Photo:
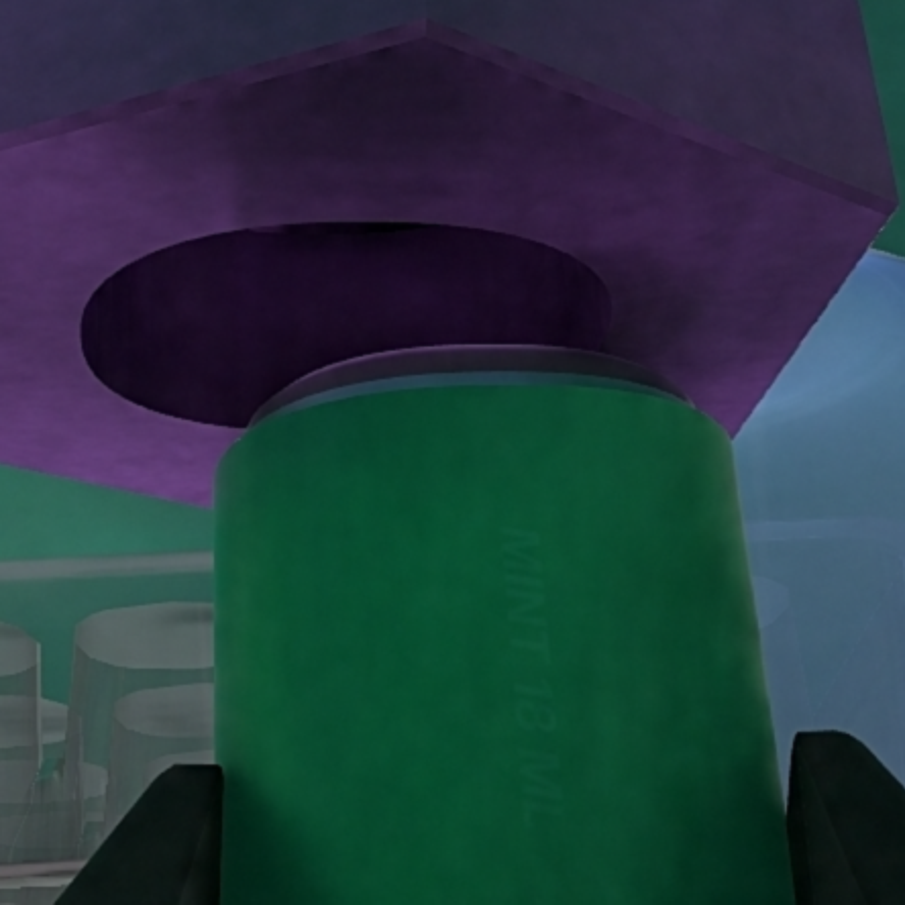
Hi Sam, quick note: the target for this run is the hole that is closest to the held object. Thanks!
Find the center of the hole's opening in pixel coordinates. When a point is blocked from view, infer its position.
[346, 337]
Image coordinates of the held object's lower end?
[465, 410]
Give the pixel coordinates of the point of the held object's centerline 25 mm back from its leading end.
[497, 838]
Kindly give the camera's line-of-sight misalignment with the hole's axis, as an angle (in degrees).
65°
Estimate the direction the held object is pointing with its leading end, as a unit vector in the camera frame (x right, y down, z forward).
[-0.04, -0.86, 0.51]
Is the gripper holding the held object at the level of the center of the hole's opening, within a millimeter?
no
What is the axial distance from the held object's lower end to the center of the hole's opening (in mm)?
3.6 mm
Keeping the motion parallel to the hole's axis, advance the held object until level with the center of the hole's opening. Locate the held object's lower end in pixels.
[461, 356]
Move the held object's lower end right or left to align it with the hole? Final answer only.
left
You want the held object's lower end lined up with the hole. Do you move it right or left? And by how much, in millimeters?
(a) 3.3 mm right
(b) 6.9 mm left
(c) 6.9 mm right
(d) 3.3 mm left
b
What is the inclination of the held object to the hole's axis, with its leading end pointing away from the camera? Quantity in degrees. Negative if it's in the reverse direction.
0
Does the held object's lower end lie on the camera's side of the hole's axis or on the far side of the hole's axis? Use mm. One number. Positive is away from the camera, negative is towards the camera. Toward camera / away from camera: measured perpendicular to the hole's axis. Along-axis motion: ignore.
3.7
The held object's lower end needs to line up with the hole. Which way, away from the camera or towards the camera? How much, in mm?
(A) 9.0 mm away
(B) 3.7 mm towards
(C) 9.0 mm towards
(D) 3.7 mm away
B
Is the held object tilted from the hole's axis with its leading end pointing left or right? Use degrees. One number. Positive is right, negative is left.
0
